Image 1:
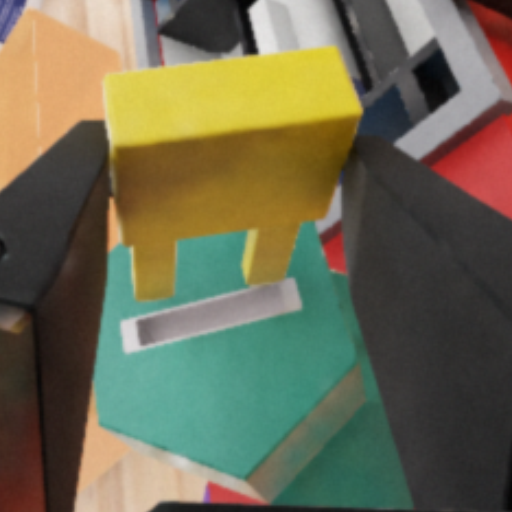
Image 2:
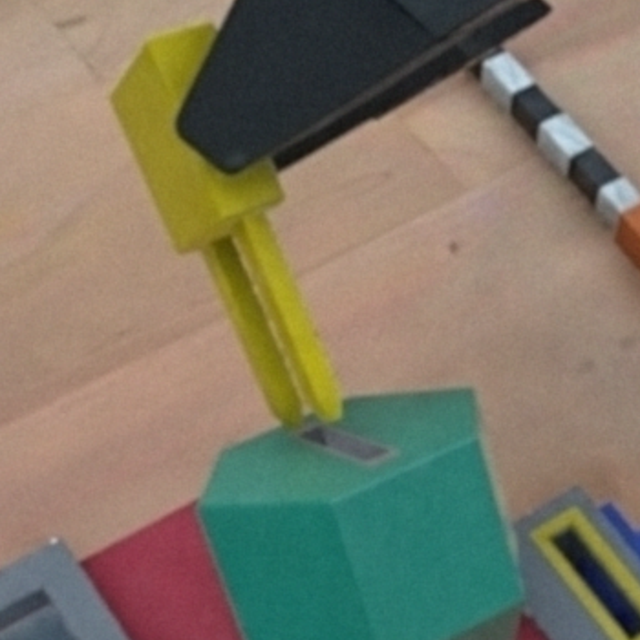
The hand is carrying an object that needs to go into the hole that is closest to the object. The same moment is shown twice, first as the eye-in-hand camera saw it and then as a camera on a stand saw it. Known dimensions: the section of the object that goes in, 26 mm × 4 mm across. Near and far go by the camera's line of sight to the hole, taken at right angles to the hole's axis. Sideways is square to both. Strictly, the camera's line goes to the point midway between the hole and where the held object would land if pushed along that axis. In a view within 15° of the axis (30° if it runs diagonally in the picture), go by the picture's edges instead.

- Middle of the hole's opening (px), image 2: (341,442)

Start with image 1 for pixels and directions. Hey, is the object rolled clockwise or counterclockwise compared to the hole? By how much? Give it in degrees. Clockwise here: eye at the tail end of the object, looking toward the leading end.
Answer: 1.0° clockwise
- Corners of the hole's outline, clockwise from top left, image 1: (135,320), (278,283), (286,310), (139,347)
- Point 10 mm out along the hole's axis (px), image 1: (198,297)
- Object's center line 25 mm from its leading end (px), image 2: (251,278)
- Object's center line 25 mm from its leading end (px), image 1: (215,225)
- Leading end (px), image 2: (313,424)
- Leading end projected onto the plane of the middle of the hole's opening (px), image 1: (212,296)
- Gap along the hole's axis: 4 mm

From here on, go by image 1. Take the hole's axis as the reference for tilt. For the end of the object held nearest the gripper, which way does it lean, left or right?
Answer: right
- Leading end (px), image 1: (207,288)
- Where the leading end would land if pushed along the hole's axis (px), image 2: (321,448)
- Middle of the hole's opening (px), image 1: (209,315)

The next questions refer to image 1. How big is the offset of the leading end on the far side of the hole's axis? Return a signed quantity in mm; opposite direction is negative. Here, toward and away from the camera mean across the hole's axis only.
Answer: 3

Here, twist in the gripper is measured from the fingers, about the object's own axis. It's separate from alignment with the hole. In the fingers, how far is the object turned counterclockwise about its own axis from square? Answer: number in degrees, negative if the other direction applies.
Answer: 9.9
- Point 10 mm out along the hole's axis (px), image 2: (323,385)

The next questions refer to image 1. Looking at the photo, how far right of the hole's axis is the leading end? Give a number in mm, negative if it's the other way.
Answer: 2

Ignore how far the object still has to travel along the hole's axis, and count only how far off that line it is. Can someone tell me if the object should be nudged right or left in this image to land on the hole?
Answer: It should be nudged left.
